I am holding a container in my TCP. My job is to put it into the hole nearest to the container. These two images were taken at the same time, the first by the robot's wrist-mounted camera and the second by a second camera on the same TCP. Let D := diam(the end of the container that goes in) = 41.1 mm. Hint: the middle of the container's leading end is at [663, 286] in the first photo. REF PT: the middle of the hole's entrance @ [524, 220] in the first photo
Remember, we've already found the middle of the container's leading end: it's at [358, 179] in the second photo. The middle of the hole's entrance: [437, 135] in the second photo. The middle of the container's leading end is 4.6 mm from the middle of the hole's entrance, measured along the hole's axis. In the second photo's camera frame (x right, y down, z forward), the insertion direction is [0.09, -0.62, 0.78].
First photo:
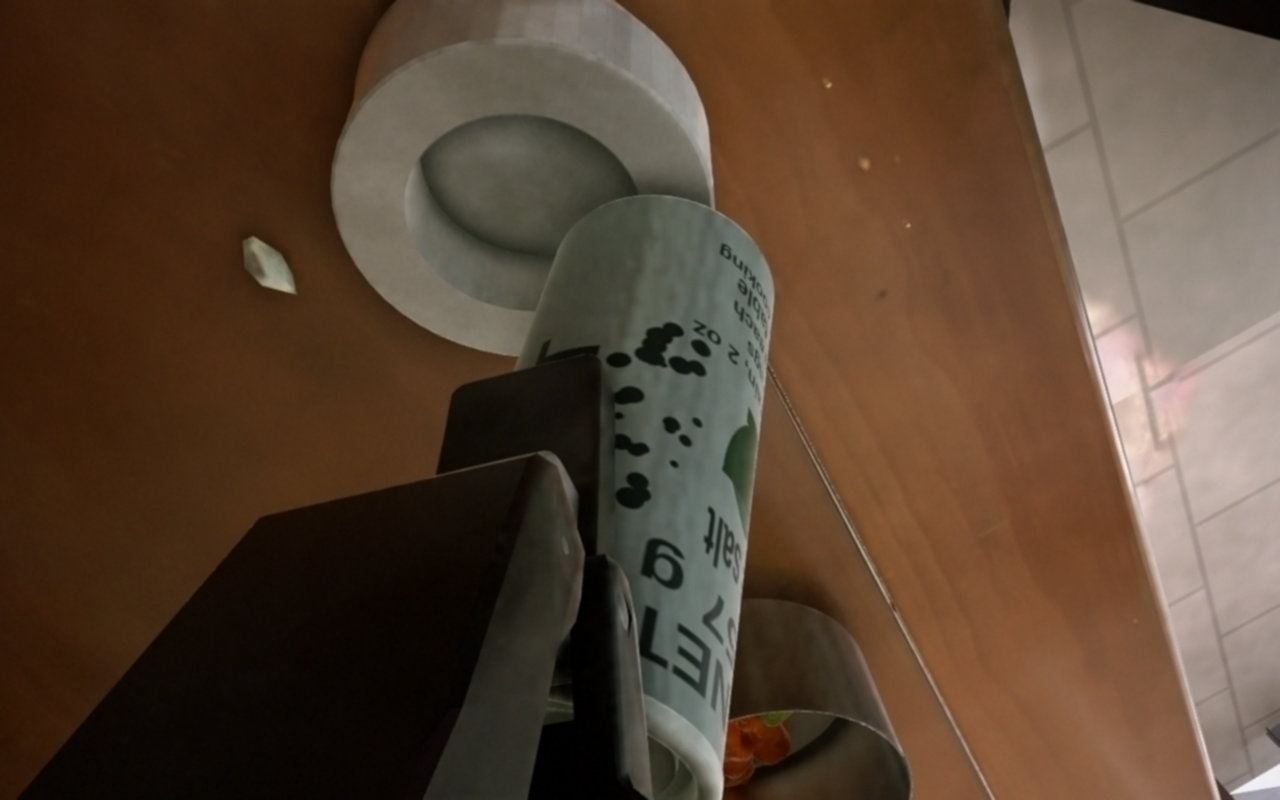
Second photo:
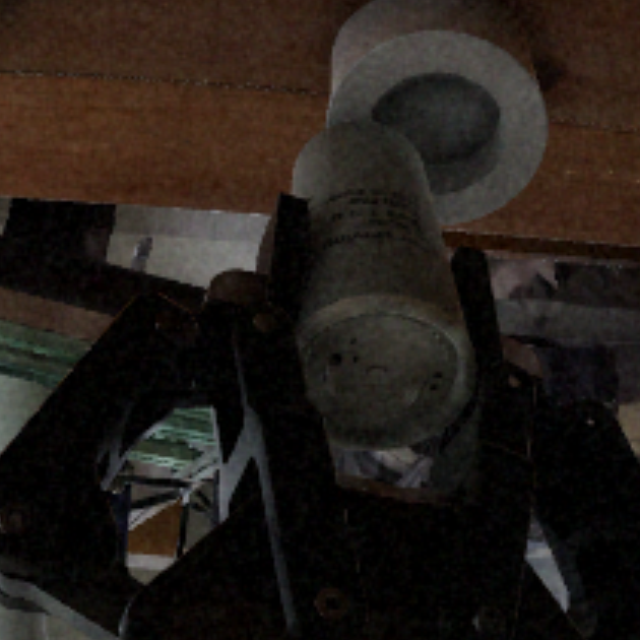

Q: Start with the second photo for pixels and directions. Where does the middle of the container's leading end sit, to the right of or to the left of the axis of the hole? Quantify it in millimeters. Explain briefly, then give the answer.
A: Leading end at [358, 179], hole at [437, 135]
Gap along the axis ≈ 4.6 mm
Pushed straight in, it lands at [359, 171]
Its miss has a component of 76.3 px left
Scale that way ≈ 3.22 px/mm
Offset = 76.3 / 3.22 = 23.7 mm
So: 23.7 mm left
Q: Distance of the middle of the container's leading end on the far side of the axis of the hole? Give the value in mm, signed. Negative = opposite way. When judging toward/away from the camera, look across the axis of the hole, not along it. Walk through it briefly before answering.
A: The second photo: leading end at [358, 179], hole at [437, 135]
The first photo: leading end at [663, 286], hole at [524, 220]
Let g be the gap along the axis, d the offset away from the second photo's camera, and s the offset to the right in the second photo
s ≈ -23.7 mm
In the second photo it looks 12.4 mm out along the axis: 0.49 g + 0.87 d + 0.09 s = 12.4
In the first photo it looks 8.0 mm out along the axis: 0.59 g - 0.58 d - 0.57 s = 8.0
Solving: g = 4.6 mm, d = 14.1 mm
So: 14.1
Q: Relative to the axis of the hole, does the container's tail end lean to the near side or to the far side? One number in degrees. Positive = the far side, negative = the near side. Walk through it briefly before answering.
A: Leading end at [358, 179]
50 mm back along its center line: [367, 265]
If it were straight, that would be at [346, 284]
The difference has a component of 17.8 px to the near side
At about 2.98 px/mm, that's 17.8 / 2.98 = 6.0 mm
Its tail end leans asin(6.0 / 50) = 7° that way, so its leading end points to the far side
So: -7
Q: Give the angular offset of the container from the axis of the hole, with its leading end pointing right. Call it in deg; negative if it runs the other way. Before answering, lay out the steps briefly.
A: Leading end at [358, 179]
50 mm back along its center line: [367, 265]
If it were straight, that would be at [346, 284]
The difference has a component of 21.3 px right
At about 3.89 px/mm, that's 21.3 / 3.89 = 5.5 mm
Its tail end leans asin(5.5 / 50) = 6° that way, so its leading end points left
So: -6
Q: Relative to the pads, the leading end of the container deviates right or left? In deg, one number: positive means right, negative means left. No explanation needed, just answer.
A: 1
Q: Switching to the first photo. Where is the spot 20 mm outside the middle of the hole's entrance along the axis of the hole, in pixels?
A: [514, 291]
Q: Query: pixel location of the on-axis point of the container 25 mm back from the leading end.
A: [641, 377]
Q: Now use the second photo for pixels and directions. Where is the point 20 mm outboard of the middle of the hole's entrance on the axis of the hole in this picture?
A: [438, 170]
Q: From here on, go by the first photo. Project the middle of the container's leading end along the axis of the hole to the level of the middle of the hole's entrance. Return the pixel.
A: [662, 271]
